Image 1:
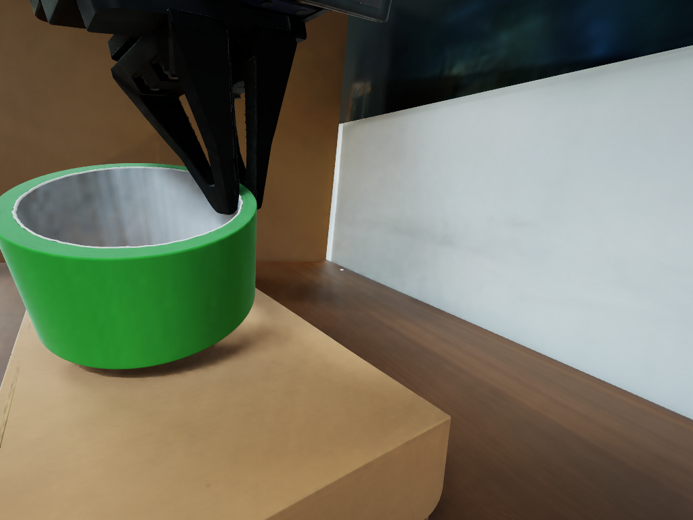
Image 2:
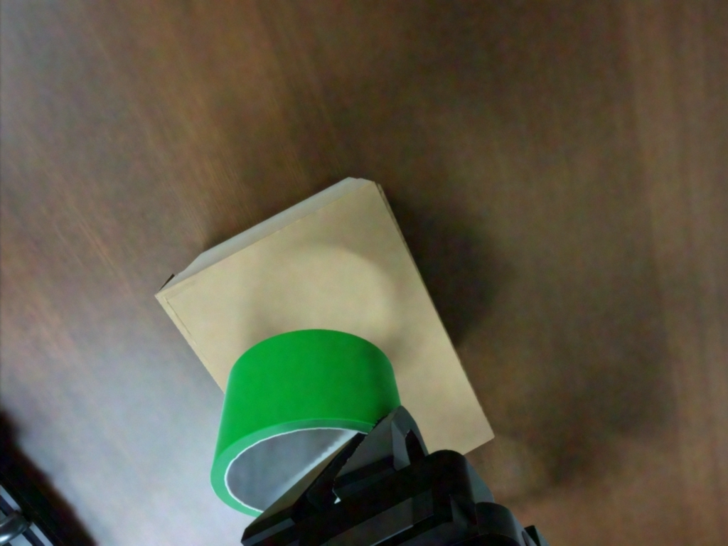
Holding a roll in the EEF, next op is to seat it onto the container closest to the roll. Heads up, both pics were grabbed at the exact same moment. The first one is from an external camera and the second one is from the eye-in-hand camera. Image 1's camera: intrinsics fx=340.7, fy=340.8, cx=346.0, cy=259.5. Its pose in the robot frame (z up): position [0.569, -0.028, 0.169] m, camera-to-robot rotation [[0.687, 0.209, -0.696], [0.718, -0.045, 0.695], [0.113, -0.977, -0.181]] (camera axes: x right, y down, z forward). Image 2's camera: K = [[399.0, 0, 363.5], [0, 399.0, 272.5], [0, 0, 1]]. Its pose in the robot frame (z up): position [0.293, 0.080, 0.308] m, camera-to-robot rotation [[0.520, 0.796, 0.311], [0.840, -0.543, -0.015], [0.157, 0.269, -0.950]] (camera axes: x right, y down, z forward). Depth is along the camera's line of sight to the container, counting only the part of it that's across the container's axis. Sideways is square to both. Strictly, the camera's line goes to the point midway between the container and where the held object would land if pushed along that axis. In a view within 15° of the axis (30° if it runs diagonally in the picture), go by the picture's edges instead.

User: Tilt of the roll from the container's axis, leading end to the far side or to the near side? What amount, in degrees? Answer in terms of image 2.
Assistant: near side, 21°
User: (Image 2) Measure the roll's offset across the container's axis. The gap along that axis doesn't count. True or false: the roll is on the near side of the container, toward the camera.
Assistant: True
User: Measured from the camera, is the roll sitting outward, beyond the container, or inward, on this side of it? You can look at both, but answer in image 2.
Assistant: Inward
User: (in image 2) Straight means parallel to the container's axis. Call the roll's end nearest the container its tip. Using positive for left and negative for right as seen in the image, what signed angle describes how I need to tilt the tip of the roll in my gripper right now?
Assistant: 4°
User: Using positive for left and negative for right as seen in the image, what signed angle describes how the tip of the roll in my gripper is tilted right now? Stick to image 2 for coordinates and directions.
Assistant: -4°
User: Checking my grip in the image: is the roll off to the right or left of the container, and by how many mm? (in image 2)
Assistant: Left, 19.7 mm
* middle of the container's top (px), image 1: (198, 346)
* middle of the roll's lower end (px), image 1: (157, 294)
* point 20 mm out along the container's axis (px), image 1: (200, 307)
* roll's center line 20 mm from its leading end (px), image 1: (151, 259)
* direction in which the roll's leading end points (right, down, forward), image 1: [-0.16, 0.84, 0.52]
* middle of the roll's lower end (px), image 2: (312, 388)
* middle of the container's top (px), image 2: (345, 377)
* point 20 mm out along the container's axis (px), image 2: (349, 395)
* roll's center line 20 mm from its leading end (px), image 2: (313, 420)
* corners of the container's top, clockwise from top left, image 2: (150, 296), (374, 179), (497, 438), (323, 532)
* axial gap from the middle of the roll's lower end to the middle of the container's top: 22.7 mm
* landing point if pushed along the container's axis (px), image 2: (311, 367)
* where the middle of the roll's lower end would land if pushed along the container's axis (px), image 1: (156, 338)
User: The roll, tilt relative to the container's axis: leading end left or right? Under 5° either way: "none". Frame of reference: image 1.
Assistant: right
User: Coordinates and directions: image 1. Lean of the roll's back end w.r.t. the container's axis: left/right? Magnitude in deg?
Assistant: left, 6°
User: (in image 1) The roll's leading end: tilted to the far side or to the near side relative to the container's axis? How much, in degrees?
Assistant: far side, 20°
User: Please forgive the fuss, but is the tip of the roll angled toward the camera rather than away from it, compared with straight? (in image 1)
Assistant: No
